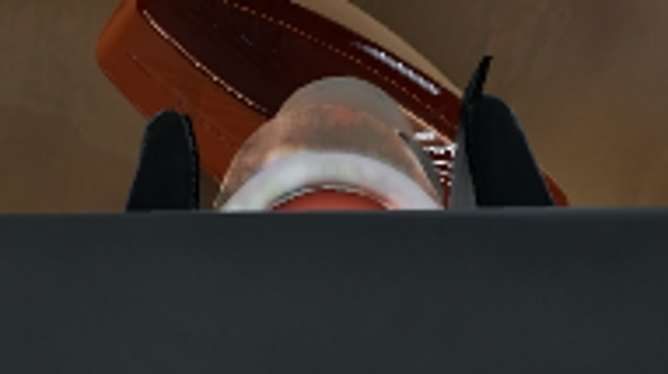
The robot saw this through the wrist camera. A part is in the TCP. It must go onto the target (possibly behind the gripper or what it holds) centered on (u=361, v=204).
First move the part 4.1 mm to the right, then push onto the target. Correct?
Not yet. Swing the part's rear end 3.4° to the right and 3.3° toward the bottom of the picture, pivoting on its leading end. Then make that move, and guide it straight on.
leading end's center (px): (325, 212)
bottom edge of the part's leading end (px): (326, 321)
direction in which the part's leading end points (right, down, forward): [0.03, 0.09, 1.00]
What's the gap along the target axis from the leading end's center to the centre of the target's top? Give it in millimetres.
Can't tell exactly when looking along the axis: roughly 0 to 8 mm. A look from the side would help.
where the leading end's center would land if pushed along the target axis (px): (324, 206)
